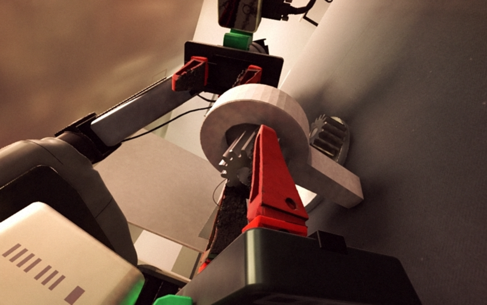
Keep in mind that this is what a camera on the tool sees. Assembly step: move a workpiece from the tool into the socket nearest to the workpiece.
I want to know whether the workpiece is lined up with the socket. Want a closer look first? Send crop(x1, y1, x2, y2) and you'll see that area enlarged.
crop(220, 100, 360, 240)
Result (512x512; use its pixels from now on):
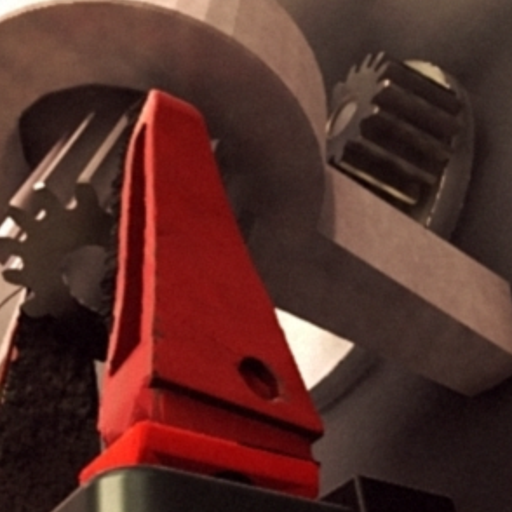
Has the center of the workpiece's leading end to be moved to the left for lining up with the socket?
yes
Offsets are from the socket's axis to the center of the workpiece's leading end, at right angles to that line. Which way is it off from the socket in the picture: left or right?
Right
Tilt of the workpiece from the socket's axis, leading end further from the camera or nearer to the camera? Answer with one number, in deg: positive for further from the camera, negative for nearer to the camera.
2
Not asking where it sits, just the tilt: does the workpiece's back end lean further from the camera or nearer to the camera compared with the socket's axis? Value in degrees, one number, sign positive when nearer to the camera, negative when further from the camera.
2
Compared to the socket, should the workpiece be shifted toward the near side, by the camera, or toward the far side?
Toward the far side, 2.2 mm.
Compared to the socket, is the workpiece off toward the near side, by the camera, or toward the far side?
Toward the near side, 2.2 mm.
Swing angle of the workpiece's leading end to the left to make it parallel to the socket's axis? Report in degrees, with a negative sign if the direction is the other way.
9
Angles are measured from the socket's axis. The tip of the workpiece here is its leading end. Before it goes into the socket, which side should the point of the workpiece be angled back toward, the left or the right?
It should be angled back toward the left.
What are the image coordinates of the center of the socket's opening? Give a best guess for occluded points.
(113, 183)
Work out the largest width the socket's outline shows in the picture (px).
233 px
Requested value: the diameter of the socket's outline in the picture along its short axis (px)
174 px
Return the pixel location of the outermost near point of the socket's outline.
(140, 89)
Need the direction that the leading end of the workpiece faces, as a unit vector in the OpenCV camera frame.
[0.38, -0.56, 0.74]
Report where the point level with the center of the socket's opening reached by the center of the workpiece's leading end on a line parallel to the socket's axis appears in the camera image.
(153, 187)
